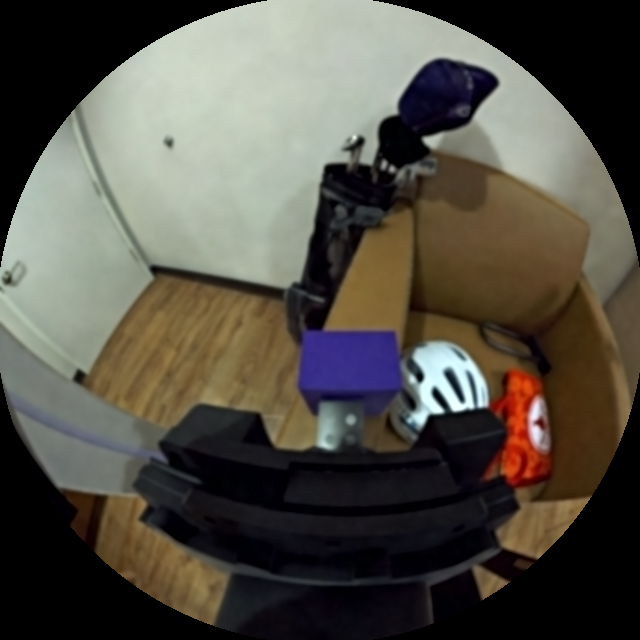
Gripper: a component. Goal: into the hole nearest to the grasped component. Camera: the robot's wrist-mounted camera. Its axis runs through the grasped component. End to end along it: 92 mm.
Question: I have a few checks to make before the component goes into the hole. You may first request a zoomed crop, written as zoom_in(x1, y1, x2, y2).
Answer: zoom_in(280, 360, 380, 460)
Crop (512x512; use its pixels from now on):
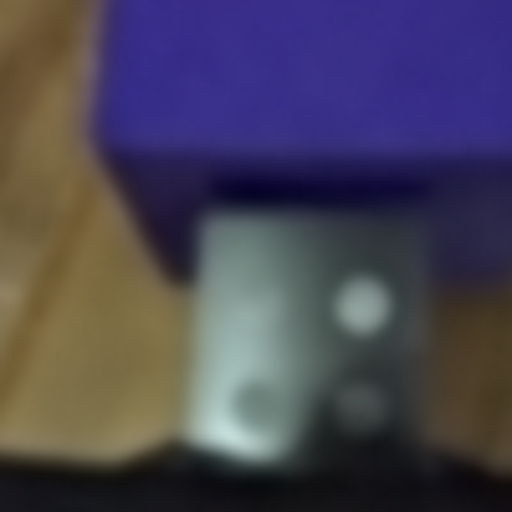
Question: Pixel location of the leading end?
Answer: (314, 217)
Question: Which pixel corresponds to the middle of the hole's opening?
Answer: (320, 188)
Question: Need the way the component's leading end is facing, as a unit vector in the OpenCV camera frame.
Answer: [0.06, -0.80, 0.59]
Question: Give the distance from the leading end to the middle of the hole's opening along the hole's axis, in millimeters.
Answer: 3.5 mm
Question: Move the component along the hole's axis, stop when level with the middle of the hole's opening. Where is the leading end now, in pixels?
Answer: (314, 195)
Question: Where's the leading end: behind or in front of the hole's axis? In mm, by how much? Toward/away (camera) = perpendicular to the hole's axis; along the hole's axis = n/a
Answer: Hard to tell from this view: probably between 1.0 mm in front and 11.0 mm behind. A closer look or another angle would help.
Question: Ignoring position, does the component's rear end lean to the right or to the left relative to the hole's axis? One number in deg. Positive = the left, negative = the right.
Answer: 0
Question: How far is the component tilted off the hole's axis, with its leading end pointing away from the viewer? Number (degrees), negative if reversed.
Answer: 0
